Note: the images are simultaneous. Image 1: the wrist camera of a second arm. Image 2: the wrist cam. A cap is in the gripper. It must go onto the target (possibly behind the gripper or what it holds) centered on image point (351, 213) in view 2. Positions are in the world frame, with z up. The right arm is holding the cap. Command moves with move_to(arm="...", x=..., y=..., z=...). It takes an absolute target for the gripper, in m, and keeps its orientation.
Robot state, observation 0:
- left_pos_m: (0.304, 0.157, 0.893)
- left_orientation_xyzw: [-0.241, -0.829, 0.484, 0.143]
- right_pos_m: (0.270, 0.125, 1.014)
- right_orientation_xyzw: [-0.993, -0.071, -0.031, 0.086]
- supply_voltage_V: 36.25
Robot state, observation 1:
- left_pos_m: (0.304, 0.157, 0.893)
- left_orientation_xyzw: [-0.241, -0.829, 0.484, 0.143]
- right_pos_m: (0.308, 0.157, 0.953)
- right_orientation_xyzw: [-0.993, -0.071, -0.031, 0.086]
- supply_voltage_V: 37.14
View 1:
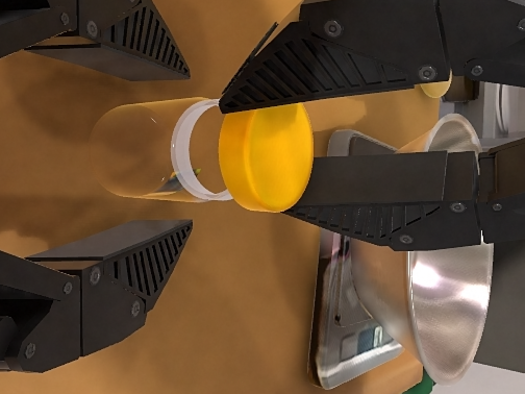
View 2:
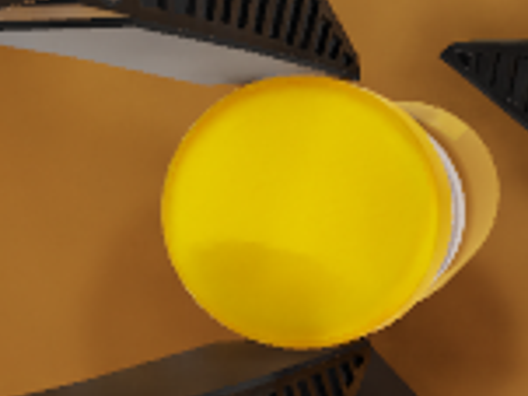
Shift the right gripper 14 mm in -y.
move_to(arm="right", x=0.308, y=0.143, z=0.953)
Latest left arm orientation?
[-0.241, -0.829, 0.484, 0.143]
